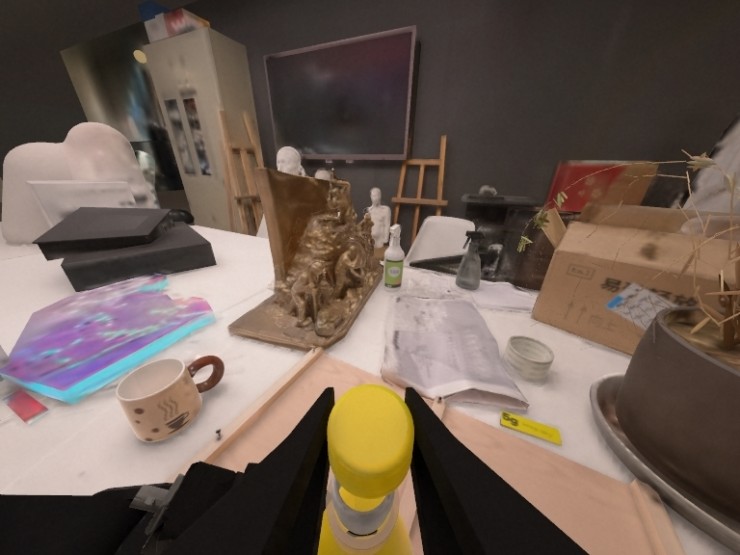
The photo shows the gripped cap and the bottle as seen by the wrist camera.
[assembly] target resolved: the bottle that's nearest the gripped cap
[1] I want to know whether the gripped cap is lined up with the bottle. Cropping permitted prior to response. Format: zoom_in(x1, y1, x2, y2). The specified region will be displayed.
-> zoom_in(310, 340, 520, 550)
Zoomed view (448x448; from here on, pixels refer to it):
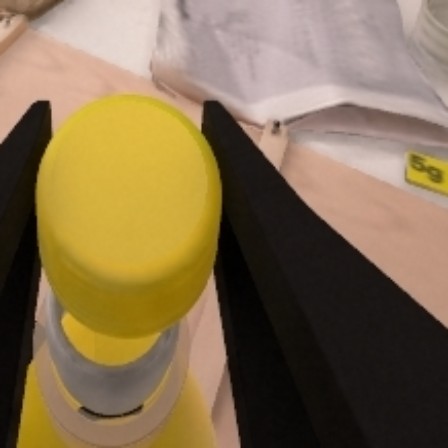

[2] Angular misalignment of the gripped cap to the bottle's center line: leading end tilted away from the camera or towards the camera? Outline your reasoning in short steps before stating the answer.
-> Leading end at (127, 225)
10 mm back along its center line: (128, 197)
If it were straight, that would be at (128, 190)
The difference has a component of 7.3 px towards the camera
At about 5.97 px/mm, that's 7.3 / 5.97 = 1.2 mm
Its top leans asin(1.2 / 10) = 7° that way, so its leading end points away from the camera
Answer: away

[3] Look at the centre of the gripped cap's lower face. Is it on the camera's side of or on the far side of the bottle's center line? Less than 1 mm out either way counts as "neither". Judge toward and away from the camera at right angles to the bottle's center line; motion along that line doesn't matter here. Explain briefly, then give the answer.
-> Leading end at (127, 225), bottle at (112, 292)
Gap along the axis ≈ 21.4 mm
Pushed straight on, it lands at (125, 292)
Its miss has a component of 0.3 px away from the camera
Scale that way ≈ 6.04 px/mm
Offset = 0.3 / 6.04 = 0.0 mm
Answer: neither
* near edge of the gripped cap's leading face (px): (126, 341)
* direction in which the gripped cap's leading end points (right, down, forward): [-0.01, 0.85, 0.53]
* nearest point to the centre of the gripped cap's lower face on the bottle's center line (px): (113, 225)
